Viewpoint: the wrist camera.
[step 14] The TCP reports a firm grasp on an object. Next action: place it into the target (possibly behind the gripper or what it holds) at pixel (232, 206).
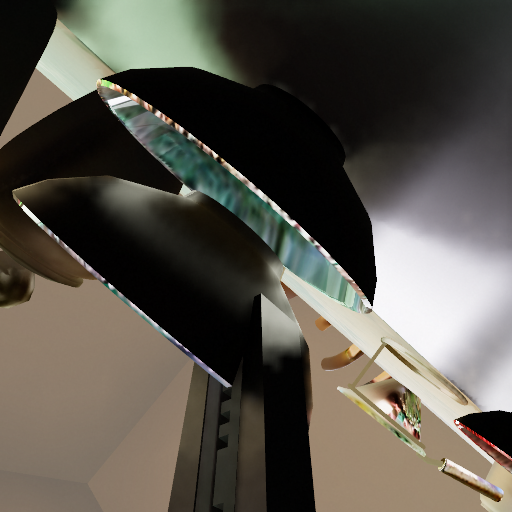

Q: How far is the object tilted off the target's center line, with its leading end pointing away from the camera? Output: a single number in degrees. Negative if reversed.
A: +5.0
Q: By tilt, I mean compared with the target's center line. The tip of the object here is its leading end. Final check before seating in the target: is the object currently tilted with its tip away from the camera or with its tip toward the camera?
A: It is tilted with its tip 5.0° away from the camera.
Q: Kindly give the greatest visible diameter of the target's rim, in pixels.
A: 338 px
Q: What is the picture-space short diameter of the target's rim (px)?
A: 39 px
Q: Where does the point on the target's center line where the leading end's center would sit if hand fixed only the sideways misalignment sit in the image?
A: [221, 220]
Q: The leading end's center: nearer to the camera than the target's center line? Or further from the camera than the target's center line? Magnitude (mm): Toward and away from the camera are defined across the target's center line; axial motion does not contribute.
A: Hard to tell from this view: probably between 10.0 mm nearer and 0.0 mm. I'd look again from closer, or from another side.
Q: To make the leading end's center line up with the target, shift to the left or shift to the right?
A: left
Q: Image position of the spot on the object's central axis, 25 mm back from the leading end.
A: [168, 310]
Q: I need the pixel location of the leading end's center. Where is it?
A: [237, 231]
